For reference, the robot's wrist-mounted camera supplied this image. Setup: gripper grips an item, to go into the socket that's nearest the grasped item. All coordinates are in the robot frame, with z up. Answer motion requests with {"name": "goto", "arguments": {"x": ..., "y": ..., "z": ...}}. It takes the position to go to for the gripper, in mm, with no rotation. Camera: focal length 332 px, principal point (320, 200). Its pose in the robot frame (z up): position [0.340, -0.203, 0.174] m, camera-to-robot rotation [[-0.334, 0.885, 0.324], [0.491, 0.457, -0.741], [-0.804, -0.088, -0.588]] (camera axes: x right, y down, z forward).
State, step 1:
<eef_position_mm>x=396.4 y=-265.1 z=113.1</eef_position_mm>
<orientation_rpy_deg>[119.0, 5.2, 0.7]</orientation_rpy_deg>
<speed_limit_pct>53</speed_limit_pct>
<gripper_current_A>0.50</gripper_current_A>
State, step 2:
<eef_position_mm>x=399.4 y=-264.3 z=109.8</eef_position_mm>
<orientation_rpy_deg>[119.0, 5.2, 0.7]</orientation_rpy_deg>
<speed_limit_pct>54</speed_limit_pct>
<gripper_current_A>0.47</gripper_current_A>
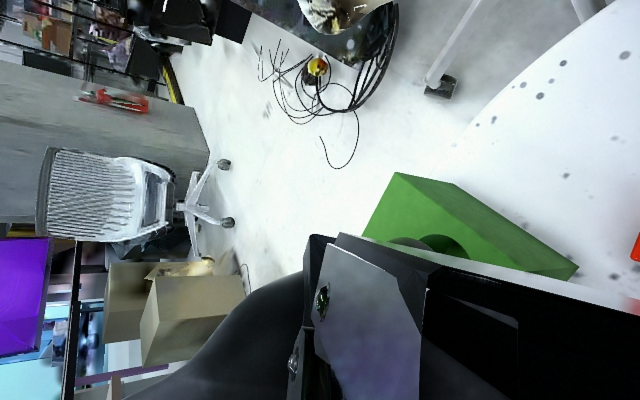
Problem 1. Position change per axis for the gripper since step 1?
x=3.0 y=0.8 z=-3.3
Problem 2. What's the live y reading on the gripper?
-264.3
